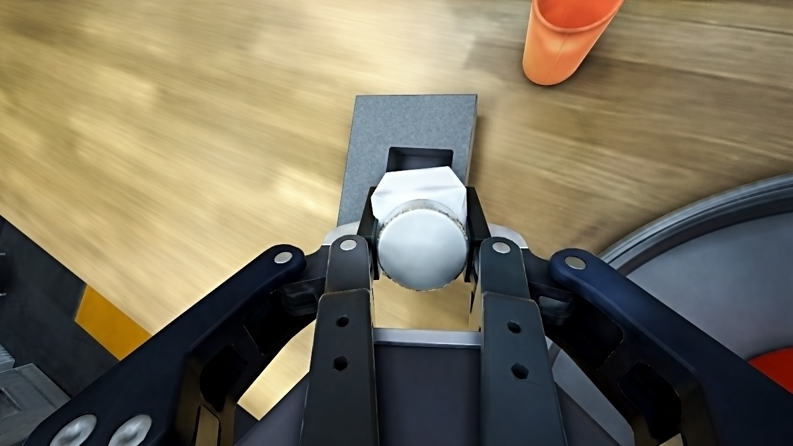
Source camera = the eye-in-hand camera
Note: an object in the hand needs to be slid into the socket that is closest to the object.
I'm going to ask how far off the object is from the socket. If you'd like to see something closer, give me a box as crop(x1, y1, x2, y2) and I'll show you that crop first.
crop(260, 0, 530, 270)
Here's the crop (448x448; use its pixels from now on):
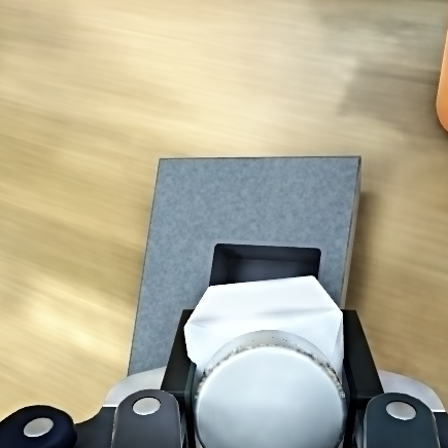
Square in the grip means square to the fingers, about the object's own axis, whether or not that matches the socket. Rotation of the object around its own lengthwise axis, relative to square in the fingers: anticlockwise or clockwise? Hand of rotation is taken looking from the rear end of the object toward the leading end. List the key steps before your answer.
Across its leading end, its midline runs from (213, 337) to (317, 327)
Square in the fingers, that would run from (213, 332) to (317, 332)
So it's rolled about 6° anticlockwise
=> Anticlockwise
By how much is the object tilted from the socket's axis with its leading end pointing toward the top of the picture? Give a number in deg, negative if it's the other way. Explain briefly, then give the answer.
Leading end at (265, 332)
50 mm back along its center line: (267, 391)
If it were straight, that would be at (219, 300)
The difference has a component of 89.7 px toward the bottom of the picture
At about 4.39 px/mm, that's 89.7 / 4.39 = 20.4 mm
Its rear end leans asin(20.4 / 50) = 24° that way, so its leading end points toward the top of the picture
=> 24
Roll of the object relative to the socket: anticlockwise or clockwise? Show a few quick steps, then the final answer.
Across its leading end, its midline runs from (213, 337) to (317, 327)
Matched to the socket, that would run from (213, 327) to (317, 336)
So it's rolled about 11° anticlockwise
=> Anticlockwise
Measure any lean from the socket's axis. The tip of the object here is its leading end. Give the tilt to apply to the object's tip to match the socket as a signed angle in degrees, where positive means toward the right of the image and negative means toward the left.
+11°
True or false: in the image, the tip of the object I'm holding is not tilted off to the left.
False
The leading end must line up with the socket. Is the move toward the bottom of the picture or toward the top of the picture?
Up
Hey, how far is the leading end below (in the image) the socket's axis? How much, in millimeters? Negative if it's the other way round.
14.5
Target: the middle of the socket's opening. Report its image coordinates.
(258, 299)
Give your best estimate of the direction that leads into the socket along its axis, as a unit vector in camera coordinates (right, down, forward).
[0.29, 0.06, 0.96]
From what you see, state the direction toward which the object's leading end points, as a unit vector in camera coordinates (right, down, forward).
[0.07, -0.35, 0.93]
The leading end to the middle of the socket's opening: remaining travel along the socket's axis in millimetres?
14.3 mm
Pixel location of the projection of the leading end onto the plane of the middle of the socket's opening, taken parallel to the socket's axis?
(272, 338)
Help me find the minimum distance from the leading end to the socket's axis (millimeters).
15.4
